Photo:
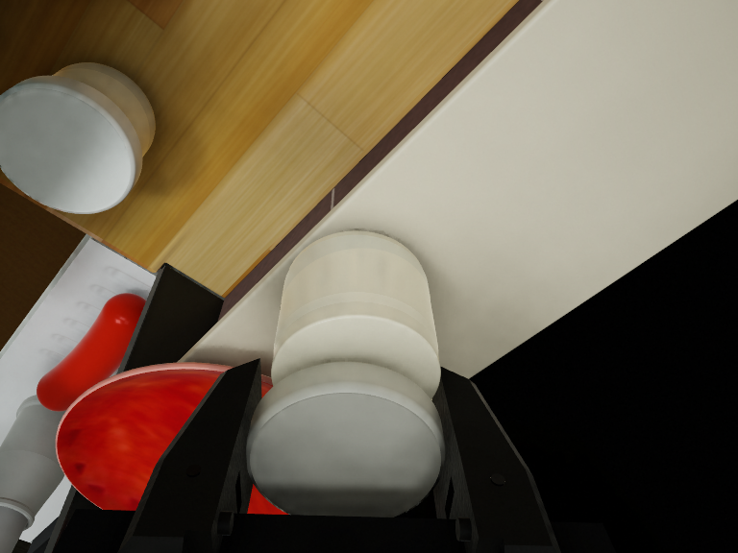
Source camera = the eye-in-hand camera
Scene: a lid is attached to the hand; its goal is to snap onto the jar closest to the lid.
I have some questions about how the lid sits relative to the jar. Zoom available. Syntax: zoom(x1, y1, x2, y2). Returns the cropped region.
zoom(100, 203, 450, 553)
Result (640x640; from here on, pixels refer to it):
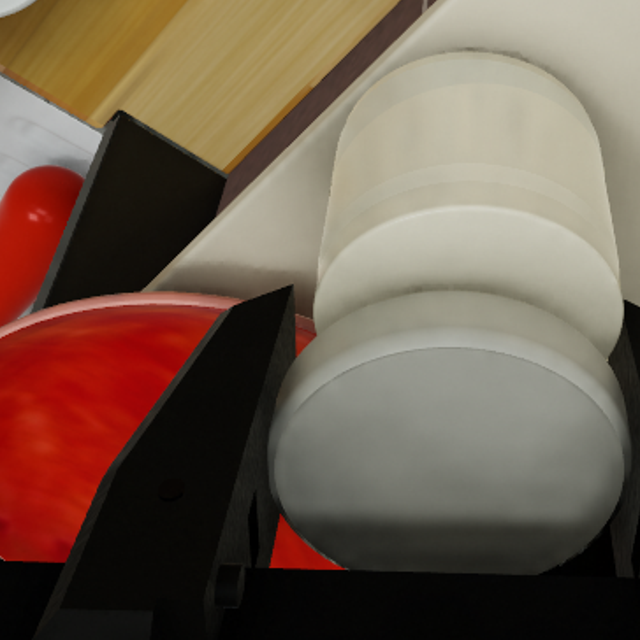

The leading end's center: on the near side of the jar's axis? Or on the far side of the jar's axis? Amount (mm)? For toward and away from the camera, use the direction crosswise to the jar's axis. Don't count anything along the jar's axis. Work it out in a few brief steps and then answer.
Leading end at (451, 425), jar at (469, 324)
Gap along the axis ≈ 6.0 mm
Pushed straight on, it lands at (452, 388)
Its miss has a component of 64.2 px to the far side
Scale that way ≈ 5.07 px/mm
Offset = 64.2 / 5.07 = 12.7 mm
=> far side, 12.7 mm

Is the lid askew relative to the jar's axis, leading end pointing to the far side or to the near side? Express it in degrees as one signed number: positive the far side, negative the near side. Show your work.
If it were straight, the lid would be seen about 54° from end-on
It's seen about 46° from end-on
Its tail end leans 54 - 46 = 8° to the near side, so its leading end points to the far side
=> 8
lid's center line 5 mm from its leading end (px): (450, 455)
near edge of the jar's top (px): (471, 206)
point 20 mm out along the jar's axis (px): (469, 461)
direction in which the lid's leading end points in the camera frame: [-0.02, -0.49, 0.87]
